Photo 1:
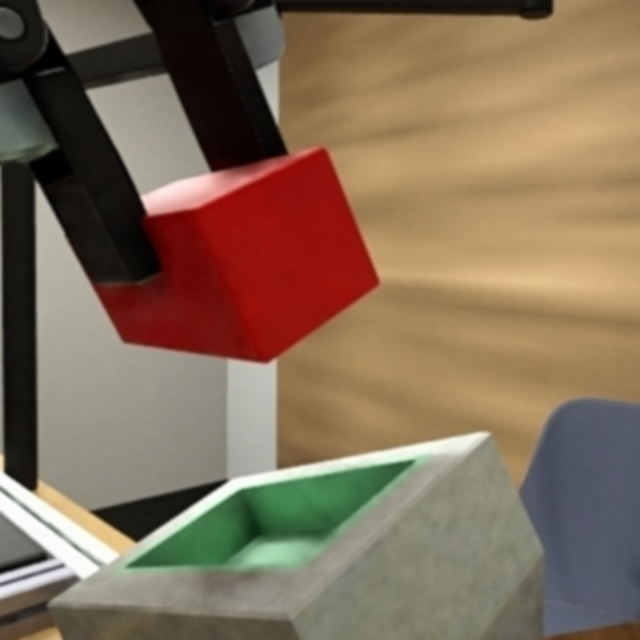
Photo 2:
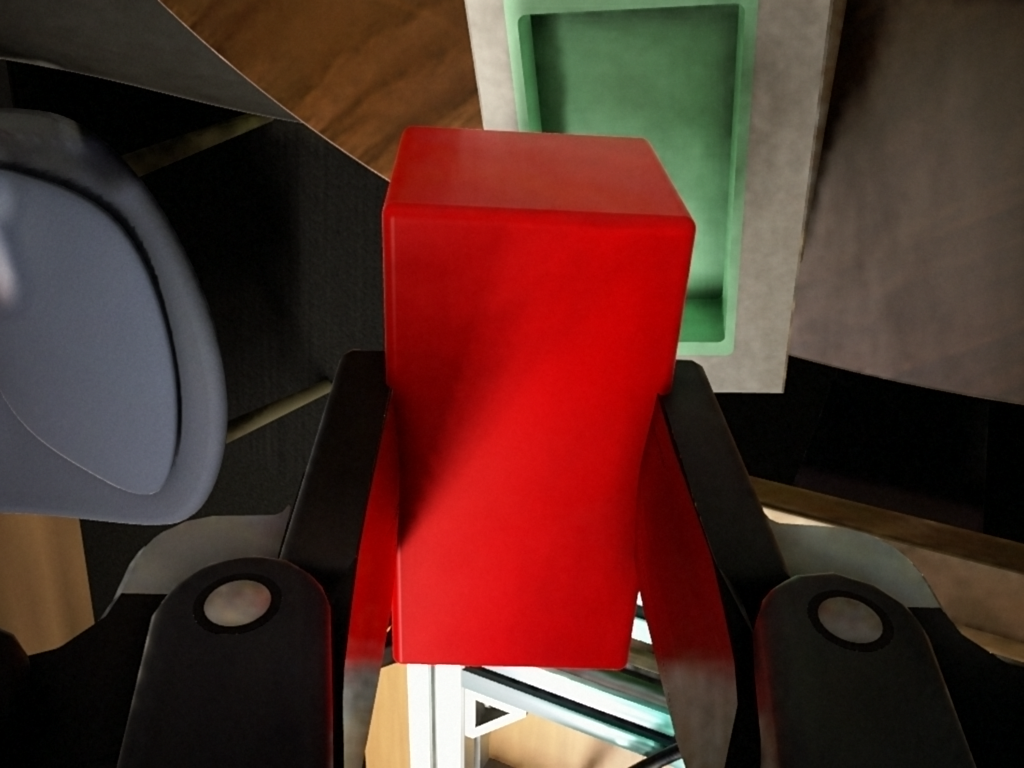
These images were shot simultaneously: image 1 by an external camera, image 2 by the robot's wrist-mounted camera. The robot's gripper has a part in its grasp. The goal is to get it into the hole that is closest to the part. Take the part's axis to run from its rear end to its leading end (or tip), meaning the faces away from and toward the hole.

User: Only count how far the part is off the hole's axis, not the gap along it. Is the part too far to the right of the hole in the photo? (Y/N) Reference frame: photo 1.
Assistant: Y
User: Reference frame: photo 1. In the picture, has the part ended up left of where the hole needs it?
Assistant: No
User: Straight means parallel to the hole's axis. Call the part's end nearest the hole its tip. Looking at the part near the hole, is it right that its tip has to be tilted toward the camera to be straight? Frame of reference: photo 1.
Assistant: Yes
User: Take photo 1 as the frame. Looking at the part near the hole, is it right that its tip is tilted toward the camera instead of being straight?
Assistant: No
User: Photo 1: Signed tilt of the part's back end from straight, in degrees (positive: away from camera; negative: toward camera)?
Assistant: -16.6°
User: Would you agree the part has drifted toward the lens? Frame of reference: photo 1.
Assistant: No
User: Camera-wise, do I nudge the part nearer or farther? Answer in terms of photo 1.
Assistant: nearer
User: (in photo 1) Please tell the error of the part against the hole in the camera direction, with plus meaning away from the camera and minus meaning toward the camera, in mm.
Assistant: +7.3 mm
